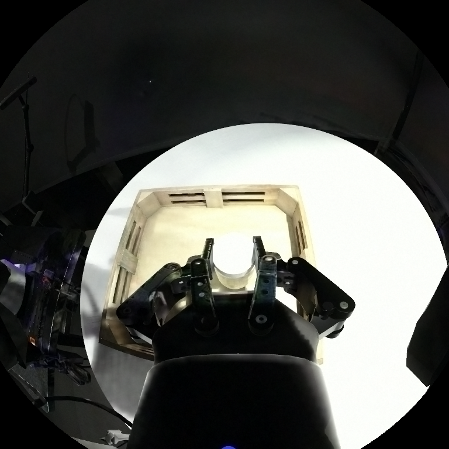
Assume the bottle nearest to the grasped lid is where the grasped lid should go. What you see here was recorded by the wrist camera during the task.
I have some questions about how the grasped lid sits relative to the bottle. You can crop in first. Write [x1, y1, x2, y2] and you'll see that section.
[170, 210, 300, 340]
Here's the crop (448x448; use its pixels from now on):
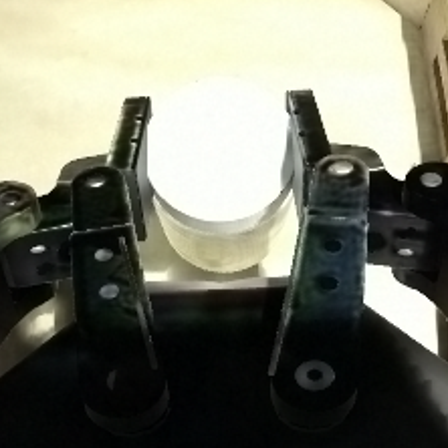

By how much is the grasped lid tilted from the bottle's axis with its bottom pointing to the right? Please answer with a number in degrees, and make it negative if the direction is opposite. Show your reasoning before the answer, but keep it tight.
Bottom at [221, 161]
10 mm back along its center line: [219, 147]
If it were straight, that would be at [220, 147]
The difference has a component of 0.1 px to the left
At about 3.95 px/mm, that's 0.1 / 3.95 = 0.0 mm
Its tail end leans asin(0.0 / 10) = 0° that way
Answer: 0

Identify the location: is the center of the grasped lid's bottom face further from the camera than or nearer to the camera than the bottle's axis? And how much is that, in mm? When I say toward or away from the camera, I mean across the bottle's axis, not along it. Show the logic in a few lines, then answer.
Bottom at [221, 161], bottle at [219, 123]
Gap along the axis ≈ 19.1 mm
Pushed straight on, it lands at [223, 186]
Its miss has a component of 62.8 px nearer to the camera
Scale that way ≈ 3.02 px/mm
Offset = 62.8 / 3.02 = 20.8 mm
Answer: nearer, 20.8 mm

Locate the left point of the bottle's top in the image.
[162, 128]

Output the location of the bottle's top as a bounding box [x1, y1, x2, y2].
[163, 74, 275, 176]

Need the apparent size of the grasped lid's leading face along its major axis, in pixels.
149 px

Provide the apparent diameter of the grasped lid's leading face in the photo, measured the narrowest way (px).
137 px

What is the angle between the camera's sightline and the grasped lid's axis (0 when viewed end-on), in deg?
21°

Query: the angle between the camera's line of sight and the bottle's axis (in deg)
26°

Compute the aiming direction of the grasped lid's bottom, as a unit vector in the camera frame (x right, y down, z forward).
[0.08, 0.52, 0.85]

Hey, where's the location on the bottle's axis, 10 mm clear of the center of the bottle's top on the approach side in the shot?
[217, 108]

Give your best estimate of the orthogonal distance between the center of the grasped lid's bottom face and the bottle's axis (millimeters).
20.8 mm
